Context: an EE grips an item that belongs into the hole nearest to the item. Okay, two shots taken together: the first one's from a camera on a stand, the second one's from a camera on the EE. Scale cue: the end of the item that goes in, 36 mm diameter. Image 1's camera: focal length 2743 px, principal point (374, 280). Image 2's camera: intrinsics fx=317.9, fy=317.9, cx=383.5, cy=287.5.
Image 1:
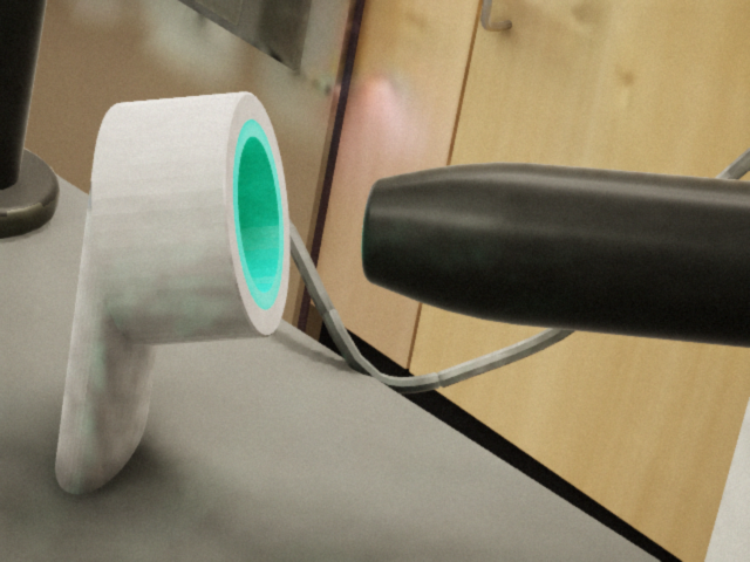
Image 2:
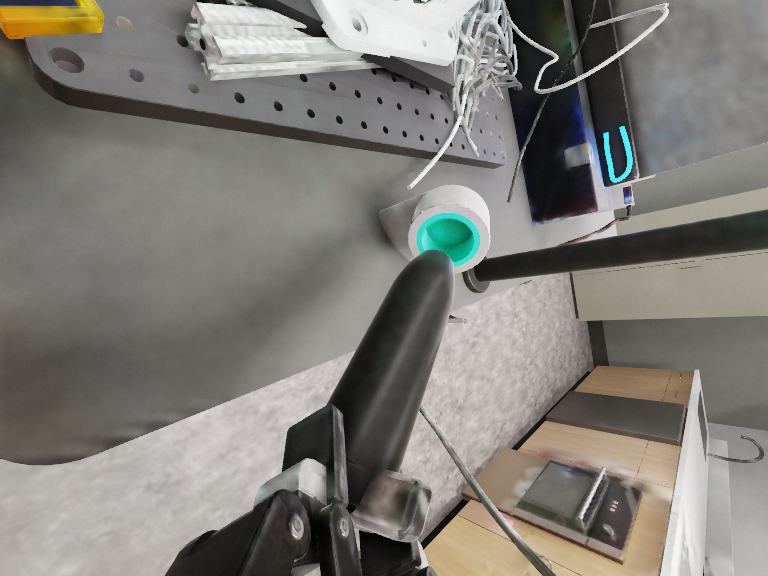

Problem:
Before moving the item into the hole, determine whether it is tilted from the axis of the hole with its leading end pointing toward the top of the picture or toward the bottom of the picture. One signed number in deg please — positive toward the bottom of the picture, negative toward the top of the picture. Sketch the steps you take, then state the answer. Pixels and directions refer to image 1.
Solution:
Leading end at (369, 230)
50 mm back along its center line: (576, 248)
If it were straight, that would be at (575, 214)
The difference has a component of 34.5 px toward the bottom of the picture
At about 4.22 px/mm, that's 34.5 / 4.22 = 8.2 mm
Its tail end leans asin(8.2 / 50) = 9° that way, so its leading end points toward the top of the picture
Final answer: -9
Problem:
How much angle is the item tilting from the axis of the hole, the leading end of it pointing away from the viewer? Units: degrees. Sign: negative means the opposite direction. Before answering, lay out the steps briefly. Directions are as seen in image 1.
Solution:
If it were straight, the item would be seen about 78° from end-on
It's seen about 80° from end-on
Its tail end leans 80 - 78 = 2° away from the viewer, so its leading end points toward the viewer
Final answer: -2
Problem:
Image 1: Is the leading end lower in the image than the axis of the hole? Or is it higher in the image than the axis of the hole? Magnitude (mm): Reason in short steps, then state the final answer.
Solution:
Leading end at (369, 230), hole at (259, 214)
Gap along the axis ≈ 26.9 mm
Pushed straight in, it lands at (261, 238)
Its miss has a component of 24.0 px toward the bottom of the picture
Scale that way ≈ 4.13 px/mm
Offset = 24.0 / 4.13 = 5.8 mm
Final answer: Lower, 5.8 mm
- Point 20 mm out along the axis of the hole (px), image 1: (339, 208)
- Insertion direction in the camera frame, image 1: [-0.97, 0.07, 0.22]
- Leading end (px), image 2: (435, 263)
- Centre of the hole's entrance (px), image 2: (447, 241)
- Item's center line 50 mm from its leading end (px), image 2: (413, 316)
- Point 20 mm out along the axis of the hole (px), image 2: (445, 256)
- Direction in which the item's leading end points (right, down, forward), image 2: [0.37, -0.66, 0.65]
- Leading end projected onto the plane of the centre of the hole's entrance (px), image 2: (439, 242)
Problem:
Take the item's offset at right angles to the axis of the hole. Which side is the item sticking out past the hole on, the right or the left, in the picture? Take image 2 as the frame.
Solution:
left
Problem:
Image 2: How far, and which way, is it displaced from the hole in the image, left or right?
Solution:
5.6 mm left
